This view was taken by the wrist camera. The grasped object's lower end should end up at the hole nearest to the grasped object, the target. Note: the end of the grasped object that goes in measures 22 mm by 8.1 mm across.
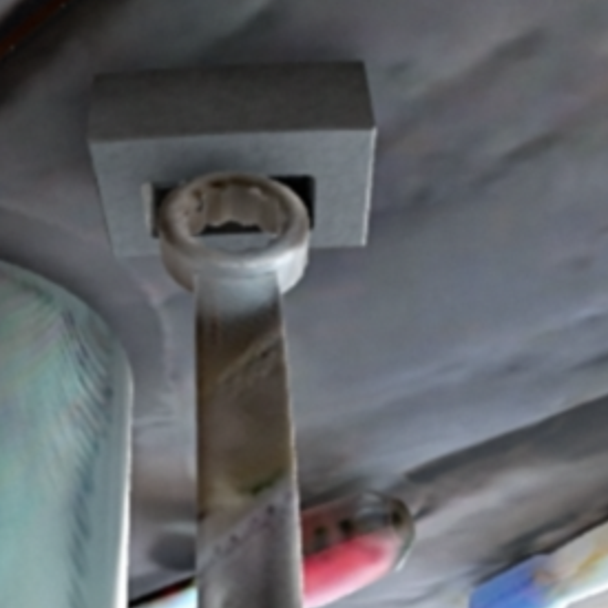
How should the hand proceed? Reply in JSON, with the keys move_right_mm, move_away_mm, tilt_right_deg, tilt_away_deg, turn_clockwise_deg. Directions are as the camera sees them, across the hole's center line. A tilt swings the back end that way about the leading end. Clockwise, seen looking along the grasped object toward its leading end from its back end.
{"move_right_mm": -0.2, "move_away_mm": 5.9, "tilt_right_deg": 1, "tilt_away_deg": 6, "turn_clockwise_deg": -3}
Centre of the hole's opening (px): x=229, y=207
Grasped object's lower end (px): x=230, y=189
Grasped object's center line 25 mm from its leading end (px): x=231, y=302
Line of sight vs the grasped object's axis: 39.6°
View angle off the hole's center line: 46.4°
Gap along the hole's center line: 2 mm
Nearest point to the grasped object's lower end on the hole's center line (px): x=230, y=214
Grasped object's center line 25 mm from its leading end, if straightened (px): x=234, y=314
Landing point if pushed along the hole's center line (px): x=230, y=181
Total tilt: 5.9°
